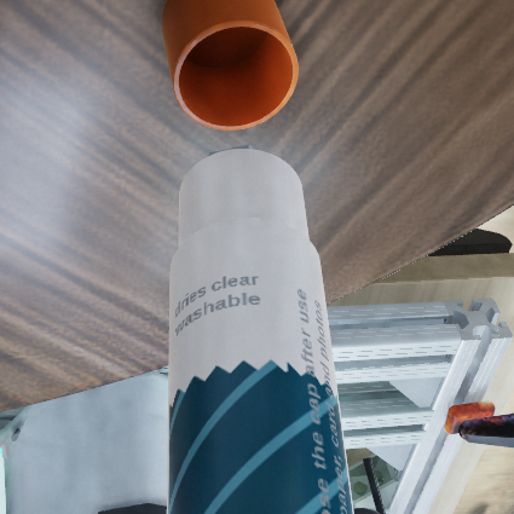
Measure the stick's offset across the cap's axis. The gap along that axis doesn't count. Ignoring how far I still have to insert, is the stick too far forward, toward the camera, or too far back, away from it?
It's too far back.
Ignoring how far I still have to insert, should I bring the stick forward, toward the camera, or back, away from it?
I should bring it forward.
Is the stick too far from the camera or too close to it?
Too far from the camera, by 4 mm.
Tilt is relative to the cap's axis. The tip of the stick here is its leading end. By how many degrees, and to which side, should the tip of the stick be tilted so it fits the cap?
8° to the left
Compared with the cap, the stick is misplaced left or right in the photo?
Left
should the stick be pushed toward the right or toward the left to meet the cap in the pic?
toward the right
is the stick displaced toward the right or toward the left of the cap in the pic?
toward the left
